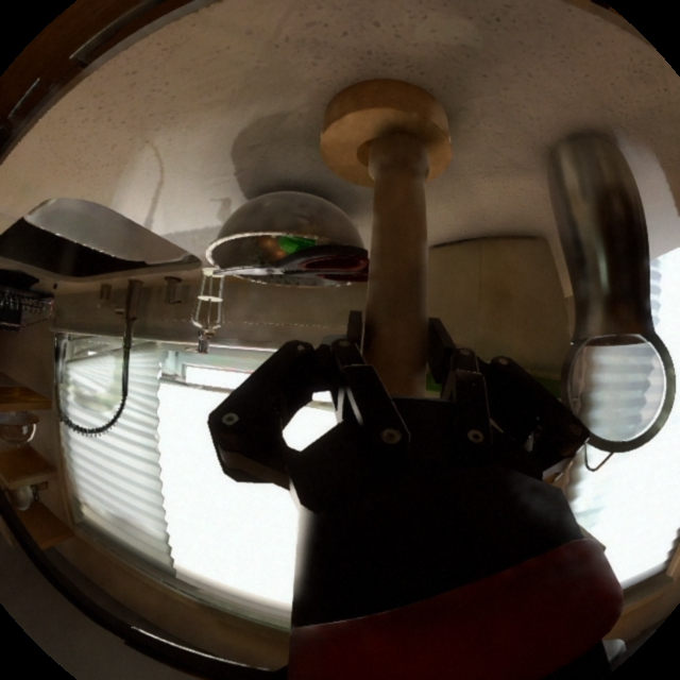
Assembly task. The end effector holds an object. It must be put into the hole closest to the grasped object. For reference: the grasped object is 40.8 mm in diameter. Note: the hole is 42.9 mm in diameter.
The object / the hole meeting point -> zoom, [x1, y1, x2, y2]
[200, 60, 570, 430]
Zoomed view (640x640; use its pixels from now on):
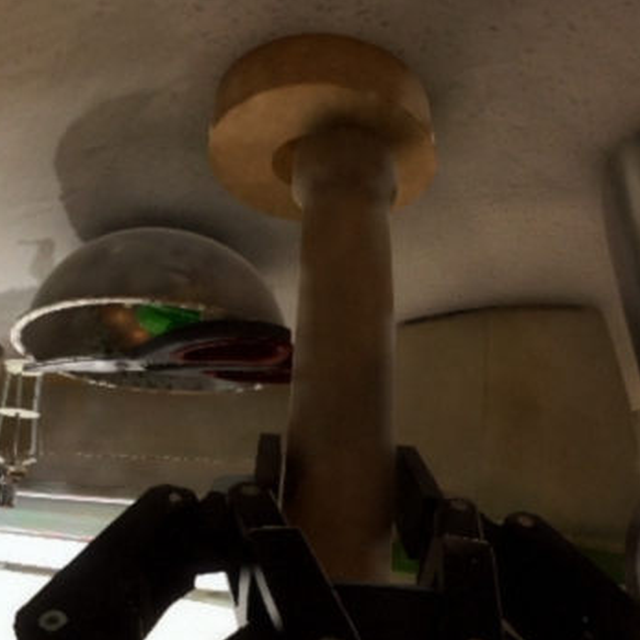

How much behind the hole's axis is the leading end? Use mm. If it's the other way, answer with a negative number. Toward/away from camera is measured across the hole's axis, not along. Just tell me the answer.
-11.6

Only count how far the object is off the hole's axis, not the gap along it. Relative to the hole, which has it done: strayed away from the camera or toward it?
toward

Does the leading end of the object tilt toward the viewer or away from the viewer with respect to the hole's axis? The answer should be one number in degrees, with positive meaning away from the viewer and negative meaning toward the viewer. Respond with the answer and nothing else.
0

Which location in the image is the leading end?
[343, 158]

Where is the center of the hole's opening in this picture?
[321, 165]

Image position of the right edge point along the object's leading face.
[393, 161]

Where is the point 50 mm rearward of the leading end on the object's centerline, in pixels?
[345, 261]

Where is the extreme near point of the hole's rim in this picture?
[320, 132]

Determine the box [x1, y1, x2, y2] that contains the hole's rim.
[271, 133, 372, 193]

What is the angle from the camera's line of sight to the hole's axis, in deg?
50 deg

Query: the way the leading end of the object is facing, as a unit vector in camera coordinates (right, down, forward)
[0.07, -1.00, 0.07]

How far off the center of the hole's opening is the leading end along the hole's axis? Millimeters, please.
5.7 mm

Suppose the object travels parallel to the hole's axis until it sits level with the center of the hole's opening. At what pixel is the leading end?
[343, 148]

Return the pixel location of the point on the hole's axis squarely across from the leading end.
[321, 175]
